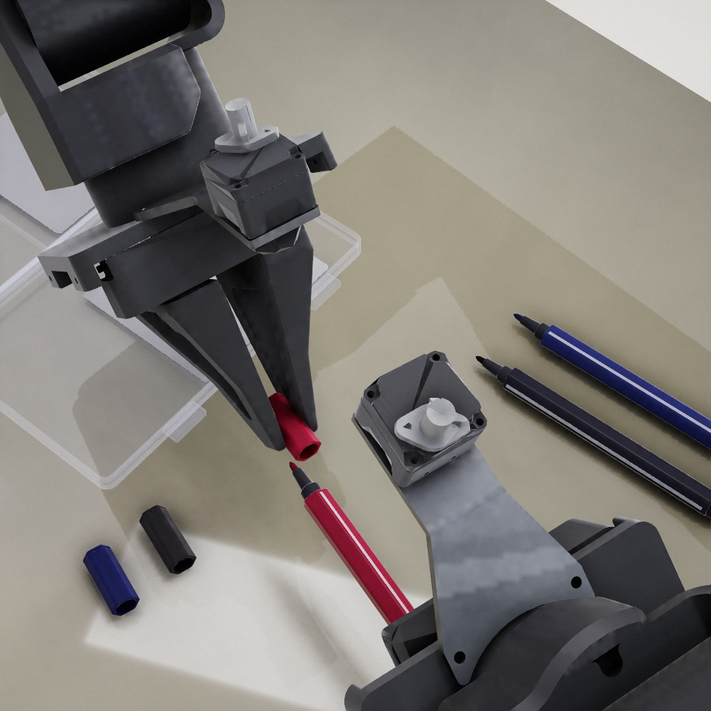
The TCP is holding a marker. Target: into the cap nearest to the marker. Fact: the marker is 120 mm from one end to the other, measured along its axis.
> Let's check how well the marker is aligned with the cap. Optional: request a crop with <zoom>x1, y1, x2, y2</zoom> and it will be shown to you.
<zoom>240, 410, 360, 530</zoom>
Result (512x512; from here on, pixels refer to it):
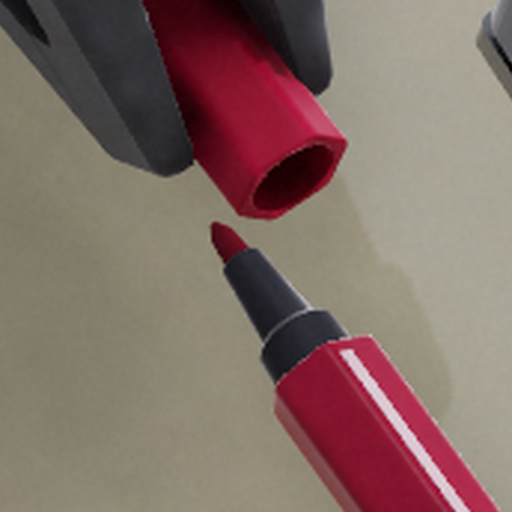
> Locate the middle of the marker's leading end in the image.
(212, 222)
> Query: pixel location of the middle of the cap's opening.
(293, 179)
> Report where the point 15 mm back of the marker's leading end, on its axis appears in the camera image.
(305, 351)
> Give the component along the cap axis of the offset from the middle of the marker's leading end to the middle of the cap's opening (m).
0.0014
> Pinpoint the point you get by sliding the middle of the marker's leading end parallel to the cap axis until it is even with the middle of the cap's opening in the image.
(203, 210)
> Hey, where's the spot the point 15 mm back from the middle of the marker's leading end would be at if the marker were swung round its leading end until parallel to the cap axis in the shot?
(307, 349)
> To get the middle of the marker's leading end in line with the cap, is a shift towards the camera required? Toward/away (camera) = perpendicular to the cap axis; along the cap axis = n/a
No
